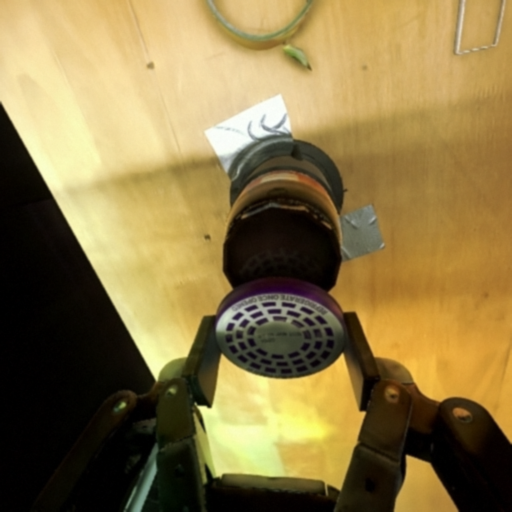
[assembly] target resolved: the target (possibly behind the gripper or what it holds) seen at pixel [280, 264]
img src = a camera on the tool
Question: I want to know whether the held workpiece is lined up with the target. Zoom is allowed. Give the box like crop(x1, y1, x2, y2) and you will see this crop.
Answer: crop(140, 150, 430, 440)
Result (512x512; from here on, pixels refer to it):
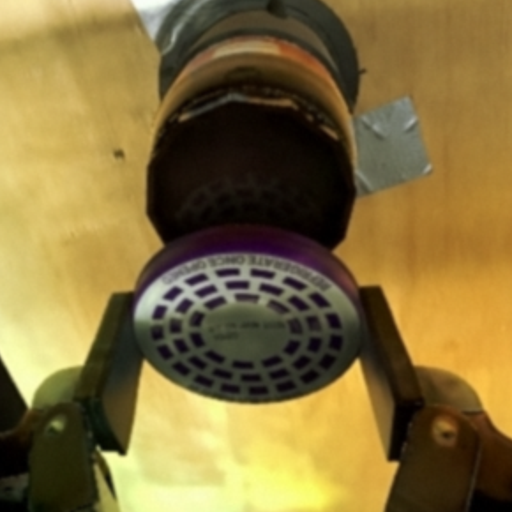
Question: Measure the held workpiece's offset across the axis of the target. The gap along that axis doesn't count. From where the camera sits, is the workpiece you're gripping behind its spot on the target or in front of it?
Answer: Behind
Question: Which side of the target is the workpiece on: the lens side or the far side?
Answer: the far side
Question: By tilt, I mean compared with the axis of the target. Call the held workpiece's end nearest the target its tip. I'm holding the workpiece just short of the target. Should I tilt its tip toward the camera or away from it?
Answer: Away from the camera.
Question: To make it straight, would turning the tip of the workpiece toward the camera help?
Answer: No
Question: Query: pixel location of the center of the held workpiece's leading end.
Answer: (245,312)
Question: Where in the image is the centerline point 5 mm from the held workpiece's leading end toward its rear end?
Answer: (245,325)
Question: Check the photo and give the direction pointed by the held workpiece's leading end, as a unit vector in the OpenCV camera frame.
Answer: [0.09, -0.55, 0.83]
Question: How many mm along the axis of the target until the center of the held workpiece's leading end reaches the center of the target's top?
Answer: 9.4 mm
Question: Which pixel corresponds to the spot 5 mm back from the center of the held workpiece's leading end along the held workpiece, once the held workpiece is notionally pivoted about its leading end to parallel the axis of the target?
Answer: (244,324)
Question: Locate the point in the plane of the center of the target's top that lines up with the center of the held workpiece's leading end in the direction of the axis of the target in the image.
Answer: (246,291)
